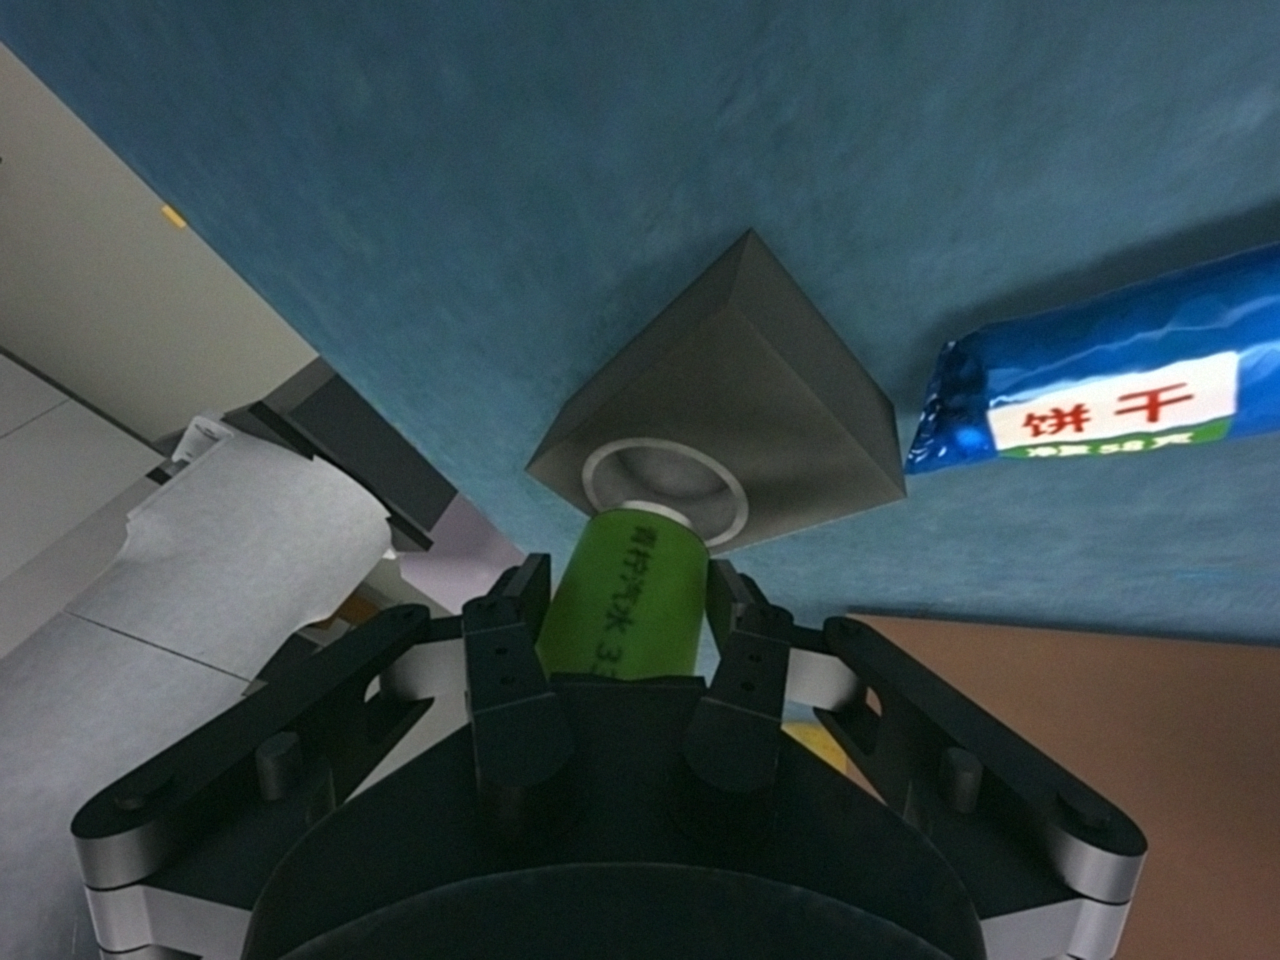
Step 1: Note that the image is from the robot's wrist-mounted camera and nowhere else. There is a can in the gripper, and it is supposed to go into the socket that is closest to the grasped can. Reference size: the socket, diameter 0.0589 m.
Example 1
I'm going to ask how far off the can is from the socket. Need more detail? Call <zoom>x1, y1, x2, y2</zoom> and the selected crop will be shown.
<zoom>510, 400, 850, 740</zoom>
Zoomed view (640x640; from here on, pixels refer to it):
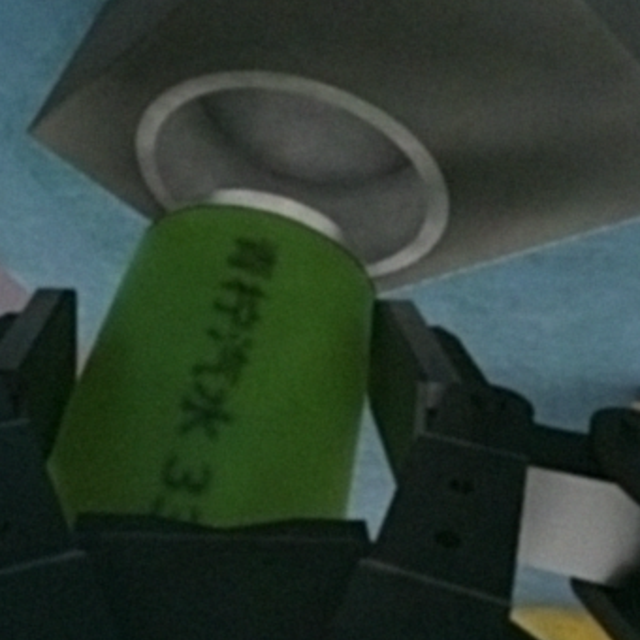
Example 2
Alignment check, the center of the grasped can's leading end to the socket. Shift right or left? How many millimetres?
0.2 mm right
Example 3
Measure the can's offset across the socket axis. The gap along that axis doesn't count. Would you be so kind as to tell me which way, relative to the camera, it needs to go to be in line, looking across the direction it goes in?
Toward the camera
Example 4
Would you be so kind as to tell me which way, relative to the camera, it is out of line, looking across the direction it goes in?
Away from the camera
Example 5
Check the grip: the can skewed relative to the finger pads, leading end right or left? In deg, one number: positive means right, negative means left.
14
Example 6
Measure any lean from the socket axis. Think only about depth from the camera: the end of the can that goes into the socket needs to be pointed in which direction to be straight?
Toward the camera
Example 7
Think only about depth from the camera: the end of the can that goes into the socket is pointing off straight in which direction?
Away from the camera
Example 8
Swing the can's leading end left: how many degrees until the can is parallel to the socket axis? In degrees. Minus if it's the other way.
-1
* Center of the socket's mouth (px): [285, 188]
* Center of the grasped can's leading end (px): [261, 262]
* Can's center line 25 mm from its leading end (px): [233, 358]
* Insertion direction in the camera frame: [0.27, -0.74, 0.61]
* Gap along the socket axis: 6.5 mm
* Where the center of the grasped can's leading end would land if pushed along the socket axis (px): [268, 239]
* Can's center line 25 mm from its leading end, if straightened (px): [229, 362]
